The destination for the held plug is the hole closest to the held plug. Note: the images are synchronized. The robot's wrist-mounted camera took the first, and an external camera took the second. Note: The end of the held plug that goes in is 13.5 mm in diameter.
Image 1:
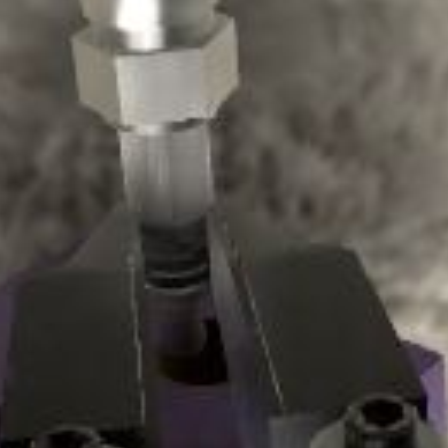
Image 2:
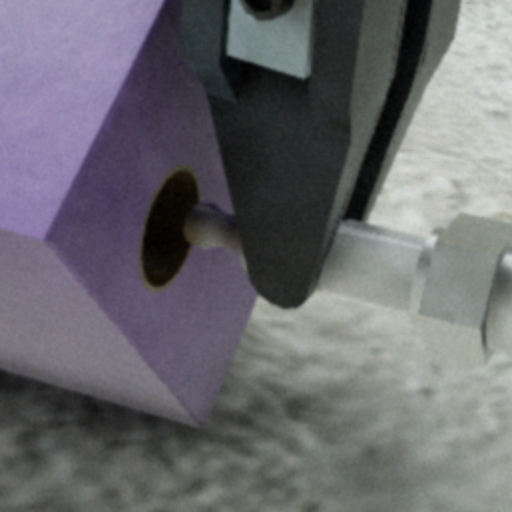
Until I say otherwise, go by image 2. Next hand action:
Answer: Swing the held plug's tail end 7.1° away from the viewer, pivoting on its leading end. Shift the held plug 1.6 mm toward the bottom of the picture and 3.7 mm toward the viewer. Then slide it straight in.
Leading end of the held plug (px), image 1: (183, 344)
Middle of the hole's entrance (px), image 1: (214, 349)
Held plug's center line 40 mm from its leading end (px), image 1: (156, 60)
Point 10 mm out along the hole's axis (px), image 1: (202, 284)
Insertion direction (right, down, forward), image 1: [0.21, 0.89, 0.41]
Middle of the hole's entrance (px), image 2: (171, 229)
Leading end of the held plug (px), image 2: (195, 222)
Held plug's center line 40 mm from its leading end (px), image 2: (472, 289)
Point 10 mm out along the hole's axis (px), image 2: (242, 248)
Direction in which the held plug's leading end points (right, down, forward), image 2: [-0.94, -0.23, 0.23]
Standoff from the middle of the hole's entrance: 1.4 mm
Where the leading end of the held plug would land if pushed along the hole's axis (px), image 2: (185, 220)
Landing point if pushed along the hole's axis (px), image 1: (184, 353)

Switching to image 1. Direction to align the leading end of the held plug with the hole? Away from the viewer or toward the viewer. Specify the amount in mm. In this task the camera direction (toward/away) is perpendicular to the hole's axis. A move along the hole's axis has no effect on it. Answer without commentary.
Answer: Toward, 0.5 mm

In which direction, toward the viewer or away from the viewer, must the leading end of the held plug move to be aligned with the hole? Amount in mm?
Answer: Toward, 0.5 mm
